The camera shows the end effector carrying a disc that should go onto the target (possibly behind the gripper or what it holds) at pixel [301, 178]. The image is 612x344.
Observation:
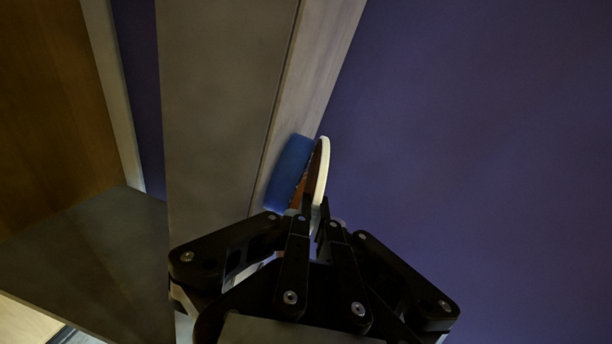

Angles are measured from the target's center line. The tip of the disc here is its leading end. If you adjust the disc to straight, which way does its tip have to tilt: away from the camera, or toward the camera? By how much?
Away from the camera, 5.4 degrees
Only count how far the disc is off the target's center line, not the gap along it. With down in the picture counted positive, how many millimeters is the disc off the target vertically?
3.6 mm
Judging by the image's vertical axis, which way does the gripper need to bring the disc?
Up
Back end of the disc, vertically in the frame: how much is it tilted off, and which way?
10.5°, up
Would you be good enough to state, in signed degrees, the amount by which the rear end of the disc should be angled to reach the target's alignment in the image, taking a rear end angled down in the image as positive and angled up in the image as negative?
+10.5°
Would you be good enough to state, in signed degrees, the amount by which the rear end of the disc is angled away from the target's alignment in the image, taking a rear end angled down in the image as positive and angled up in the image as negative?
-10.5°
